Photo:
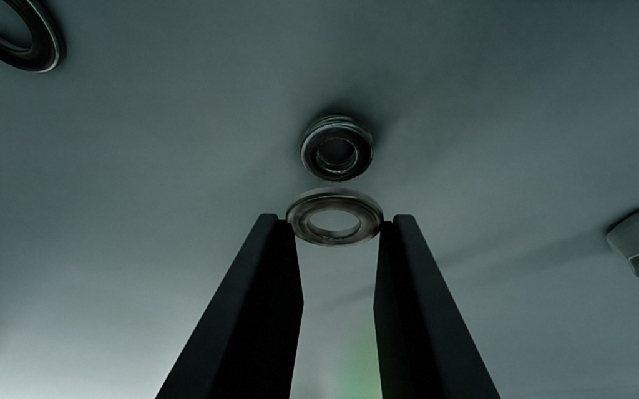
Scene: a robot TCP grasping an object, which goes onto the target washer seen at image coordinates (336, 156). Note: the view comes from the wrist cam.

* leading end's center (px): (334, 217)
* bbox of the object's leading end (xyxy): [286, 186, 383, 240]
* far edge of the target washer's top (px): (336, 183)
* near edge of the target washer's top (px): (336, 122)
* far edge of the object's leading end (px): (334, 240)
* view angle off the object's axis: 56 degrees
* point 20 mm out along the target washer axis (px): (336, 211)
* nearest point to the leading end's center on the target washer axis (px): (336, 219)
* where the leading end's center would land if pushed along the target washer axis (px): (334, 154)

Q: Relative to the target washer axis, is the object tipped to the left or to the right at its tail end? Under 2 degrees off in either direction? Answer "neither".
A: neither

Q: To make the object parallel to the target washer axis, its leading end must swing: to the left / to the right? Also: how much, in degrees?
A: left, 1 degree

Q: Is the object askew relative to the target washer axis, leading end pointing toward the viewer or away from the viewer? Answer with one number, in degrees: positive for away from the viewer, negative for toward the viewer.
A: -7

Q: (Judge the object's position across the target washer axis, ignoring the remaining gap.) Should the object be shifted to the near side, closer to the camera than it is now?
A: No

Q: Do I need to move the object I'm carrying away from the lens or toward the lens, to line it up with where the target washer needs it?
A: I need to move it away from the lens.
